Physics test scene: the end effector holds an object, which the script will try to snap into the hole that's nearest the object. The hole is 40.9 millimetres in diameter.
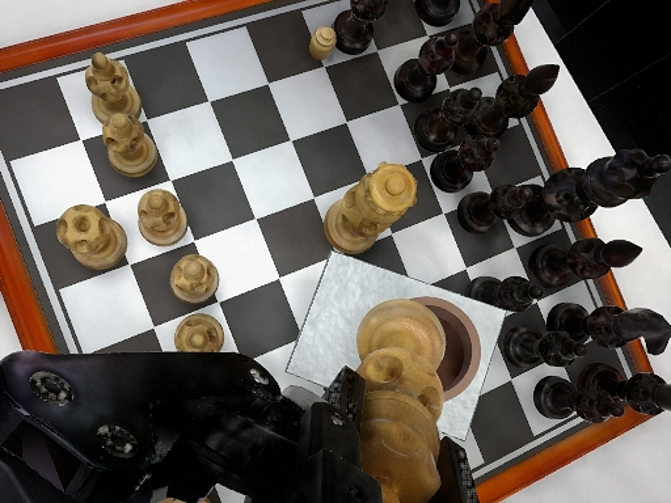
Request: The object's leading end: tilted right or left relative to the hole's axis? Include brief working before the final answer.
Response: Leading end at (400, 339)
50 mm back along its center line: (394, 394)
If it were straight, that would be at (400, 329)
The difference has a component of 7.8 px left
At about 3.09 px/mm, that's 7.8 / 3.09 = 2.5 mm
Its tail end leans asin(2.5 / 50) = 3° that way, so its leading end points right
=> right
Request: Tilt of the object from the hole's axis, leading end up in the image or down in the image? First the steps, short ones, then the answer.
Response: Leading end at (400, 339)
50 mm back along its center line: (394, 394)
If it were straight, that would be at (400, 329)
The difference has a component of 65.2 px down in the image
At about 3.13 px/mm, that's 65.2 / 3.13 = 20.8 mm
Its tail end leans asin(20.8 / 50) = 25° that way, so its leading end points up in the image
=> up
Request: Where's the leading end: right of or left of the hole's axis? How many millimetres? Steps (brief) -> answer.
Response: Leading end at (400, 339), hole at (426, 349)
Gap along the axis ≈ 32.8 mm
Pushed straight in, it lands at (400, 344)
Its miss has a component of 25.6 px left
Scale that way ≈ 2.19 px/mm
Offset = 25.6 / 2.19 = 11.7 mm
=> 11.7 mm left
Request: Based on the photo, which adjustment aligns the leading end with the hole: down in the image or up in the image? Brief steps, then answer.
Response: Leading end at (400, 339), hole at (426, 349)
Gap along the axis ≈ 32.8 mm
Pushed straight in, it lands at (400, 344)
Its miss has a component of 4.9 px up in the image
Scale that way ≈ 2.2 px/mm
Offset = 4.9 / 2.2 = 2.2 mm
=> down
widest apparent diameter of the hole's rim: 92 px
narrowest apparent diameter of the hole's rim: 89 px
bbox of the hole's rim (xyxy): [381, 304, 472, 395]
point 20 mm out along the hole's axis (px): (428, 346)
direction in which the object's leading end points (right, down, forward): [0.15, -0.21, 0.97]
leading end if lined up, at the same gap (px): (430, 345)
